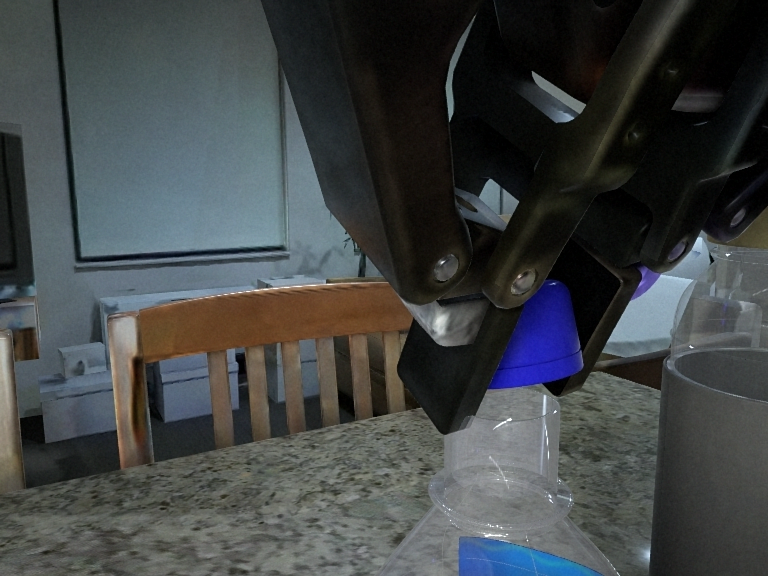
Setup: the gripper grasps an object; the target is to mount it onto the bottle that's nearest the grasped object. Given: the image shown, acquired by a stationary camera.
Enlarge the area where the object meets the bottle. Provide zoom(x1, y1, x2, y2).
zoom(350, 270, 620, 540)
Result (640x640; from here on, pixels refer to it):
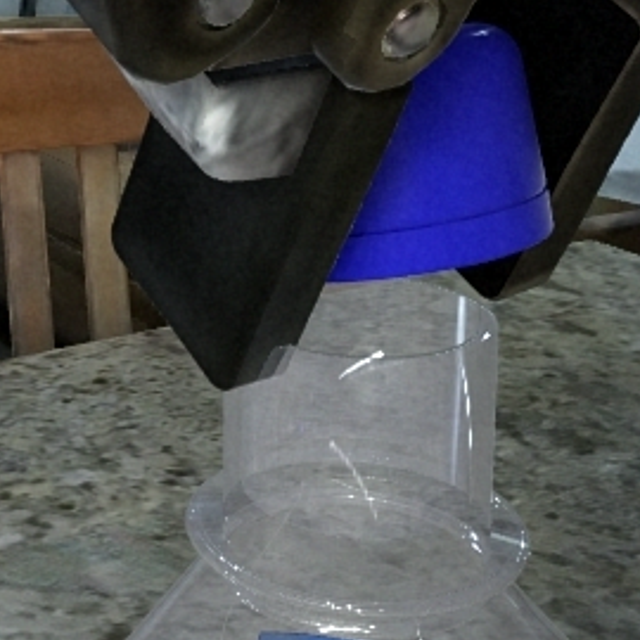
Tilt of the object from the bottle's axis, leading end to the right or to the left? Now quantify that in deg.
Right, 10°
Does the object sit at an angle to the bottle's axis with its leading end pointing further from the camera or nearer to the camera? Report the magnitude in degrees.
Nearer, 6°
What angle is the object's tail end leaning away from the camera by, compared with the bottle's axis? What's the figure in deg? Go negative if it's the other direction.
6
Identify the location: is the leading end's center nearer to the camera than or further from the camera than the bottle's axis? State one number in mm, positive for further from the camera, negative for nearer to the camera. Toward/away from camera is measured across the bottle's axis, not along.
4.2
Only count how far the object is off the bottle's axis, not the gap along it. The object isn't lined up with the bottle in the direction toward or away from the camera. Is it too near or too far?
Too far
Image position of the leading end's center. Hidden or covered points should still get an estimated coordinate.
(391, 247)
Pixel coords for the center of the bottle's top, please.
(359, 314)
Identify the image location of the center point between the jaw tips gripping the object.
(326, 267)
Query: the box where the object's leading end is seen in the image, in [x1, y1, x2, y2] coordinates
[236, 214, 553, 284]
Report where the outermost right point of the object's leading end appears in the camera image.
(553, 227)
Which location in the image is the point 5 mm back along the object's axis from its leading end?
(383, 195)
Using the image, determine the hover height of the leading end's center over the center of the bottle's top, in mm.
5.4 mm
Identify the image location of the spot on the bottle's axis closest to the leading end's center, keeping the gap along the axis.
(360, 258)
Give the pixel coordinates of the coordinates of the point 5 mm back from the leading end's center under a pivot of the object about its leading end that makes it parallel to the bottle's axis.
(393, 196)
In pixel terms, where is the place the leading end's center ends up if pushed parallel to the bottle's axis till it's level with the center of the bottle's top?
(390, 301)
